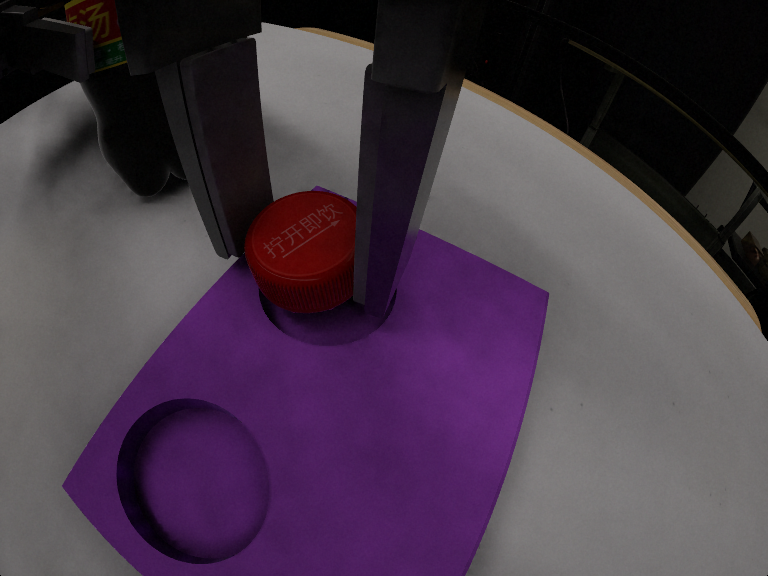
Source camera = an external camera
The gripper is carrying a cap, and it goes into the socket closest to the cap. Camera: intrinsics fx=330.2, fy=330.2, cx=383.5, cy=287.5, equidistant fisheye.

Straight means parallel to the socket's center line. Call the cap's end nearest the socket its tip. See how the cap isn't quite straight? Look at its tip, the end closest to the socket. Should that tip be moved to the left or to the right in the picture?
Left
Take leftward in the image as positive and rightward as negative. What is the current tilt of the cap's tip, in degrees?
-6°
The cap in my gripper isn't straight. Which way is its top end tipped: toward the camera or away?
Toward the camera.
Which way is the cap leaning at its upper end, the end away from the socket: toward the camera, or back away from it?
Toward the camera
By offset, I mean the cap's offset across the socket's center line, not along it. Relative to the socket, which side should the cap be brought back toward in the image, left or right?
Right
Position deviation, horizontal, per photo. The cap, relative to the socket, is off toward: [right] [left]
Left
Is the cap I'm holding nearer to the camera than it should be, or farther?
It's farther than it should be.
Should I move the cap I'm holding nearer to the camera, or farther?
I should move it nearer.
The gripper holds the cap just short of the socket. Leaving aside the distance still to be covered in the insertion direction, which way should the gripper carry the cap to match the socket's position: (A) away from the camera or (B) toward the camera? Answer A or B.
B
